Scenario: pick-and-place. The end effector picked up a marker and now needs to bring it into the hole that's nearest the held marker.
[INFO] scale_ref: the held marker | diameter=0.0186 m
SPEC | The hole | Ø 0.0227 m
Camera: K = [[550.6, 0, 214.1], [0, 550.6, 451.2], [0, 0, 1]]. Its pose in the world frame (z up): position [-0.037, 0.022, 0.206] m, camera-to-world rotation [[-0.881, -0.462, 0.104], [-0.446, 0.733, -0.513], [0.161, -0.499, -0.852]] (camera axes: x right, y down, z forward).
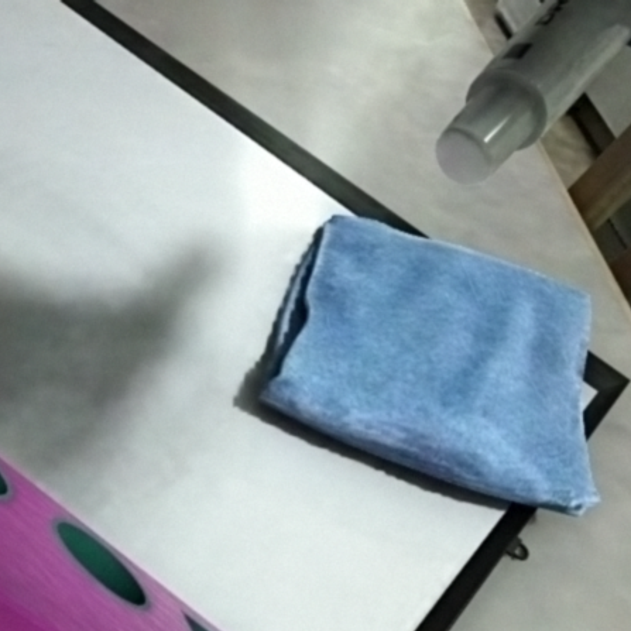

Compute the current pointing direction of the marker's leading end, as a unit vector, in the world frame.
[0.24, 0.88, -0.42]
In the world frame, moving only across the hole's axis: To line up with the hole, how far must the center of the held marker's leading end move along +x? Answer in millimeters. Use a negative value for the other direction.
-2.7
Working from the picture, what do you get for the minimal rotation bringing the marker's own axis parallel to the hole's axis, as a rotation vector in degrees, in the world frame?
[-1, 0, -1]
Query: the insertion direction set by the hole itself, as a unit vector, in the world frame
[0.26, 0.86, -0.44]
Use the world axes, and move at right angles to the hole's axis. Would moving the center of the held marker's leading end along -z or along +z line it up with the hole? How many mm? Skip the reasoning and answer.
0.4 mm -z
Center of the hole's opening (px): [102, 562]
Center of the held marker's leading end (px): [460, 160]
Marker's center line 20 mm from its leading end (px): [522, 92]
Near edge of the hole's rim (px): [92, 574]
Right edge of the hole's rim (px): [145, 602]
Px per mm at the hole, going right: 5.2
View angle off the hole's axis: 76 degrees
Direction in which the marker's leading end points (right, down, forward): [-0.67, 0.74, -0.07]
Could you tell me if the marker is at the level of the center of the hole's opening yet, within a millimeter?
No
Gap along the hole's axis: 107.7 mm
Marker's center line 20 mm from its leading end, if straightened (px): [525, 91]
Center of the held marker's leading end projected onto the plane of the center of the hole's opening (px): [92, 552]
